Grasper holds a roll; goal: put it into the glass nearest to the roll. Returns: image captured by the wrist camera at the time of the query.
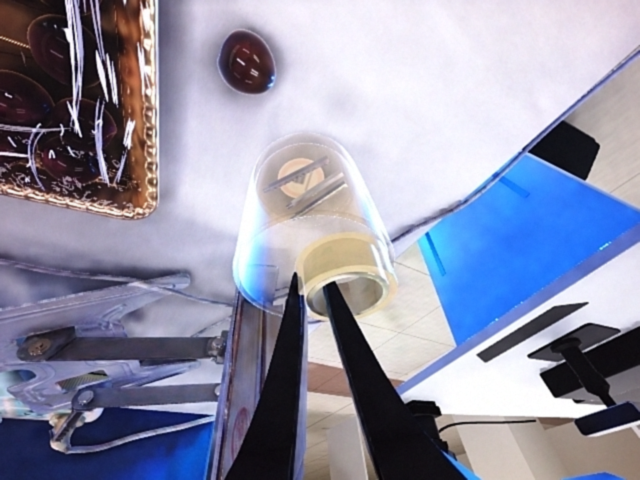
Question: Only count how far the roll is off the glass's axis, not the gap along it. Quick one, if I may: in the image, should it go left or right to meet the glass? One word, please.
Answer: left

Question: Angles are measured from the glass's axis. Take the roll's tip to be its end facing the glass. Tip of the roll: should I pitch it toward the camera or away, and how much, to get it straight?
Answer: Away, 3°

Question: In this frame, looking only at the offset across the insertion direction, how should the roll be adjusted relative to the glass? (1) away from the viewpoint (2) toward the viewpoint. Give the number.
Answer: 1
